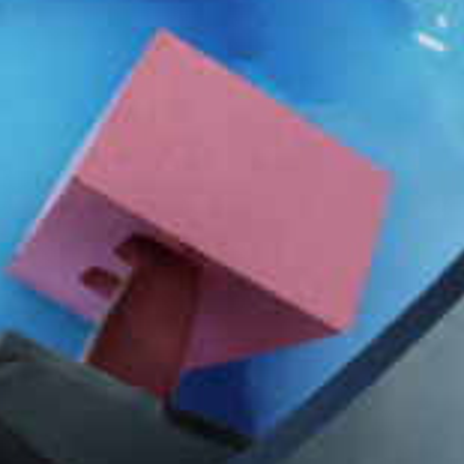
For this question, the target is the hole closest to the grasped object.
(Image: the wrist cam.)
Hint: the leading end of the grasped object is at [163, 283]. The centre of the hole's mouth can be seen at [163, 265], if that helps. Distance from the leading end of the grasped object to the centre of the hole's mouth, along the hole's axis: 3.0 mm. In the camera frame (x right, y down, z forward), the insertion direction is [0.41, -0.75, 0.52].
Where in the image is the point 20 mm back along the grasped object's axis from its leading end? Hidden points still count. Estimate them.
[131, 361]
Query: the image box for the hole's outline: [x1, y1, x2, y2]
[108, 228, 223, 296]
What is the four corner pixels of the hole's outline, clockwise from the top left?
[108, 253], [138, 228], [223, 278], [184, 296]
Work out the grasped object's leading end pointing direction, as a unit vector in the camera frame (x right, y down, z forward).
[0.37, -0.77, 0.53]
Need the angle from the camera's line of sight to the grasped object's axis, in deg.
70 degrees
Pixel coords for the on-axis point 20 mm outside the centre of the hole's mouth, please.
[127, 341]
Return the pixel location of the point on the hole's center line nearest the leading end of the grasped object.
[158, 276]
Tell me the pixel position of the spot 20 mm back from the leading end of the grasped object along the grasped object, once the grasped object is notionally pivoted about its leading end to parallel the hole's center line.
[127, 359]
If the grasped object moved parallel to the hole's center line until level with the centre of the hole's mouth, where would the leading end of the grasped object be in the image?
[168, 272]
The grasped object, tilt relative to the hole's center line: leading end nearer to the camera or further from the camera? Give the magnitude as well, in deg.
0 degrees
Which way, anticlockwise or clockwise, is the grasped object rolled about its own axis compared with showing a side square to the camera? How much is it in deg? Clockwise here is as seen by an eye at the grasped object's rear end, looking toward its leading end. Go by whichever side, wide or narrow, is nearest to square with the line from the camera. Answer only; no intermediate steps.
clockwise, 12 degrees
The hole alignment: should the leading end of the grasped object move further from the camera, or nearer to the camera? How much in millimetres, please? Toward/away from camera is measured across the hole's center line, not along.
nearer, 2.5 mm
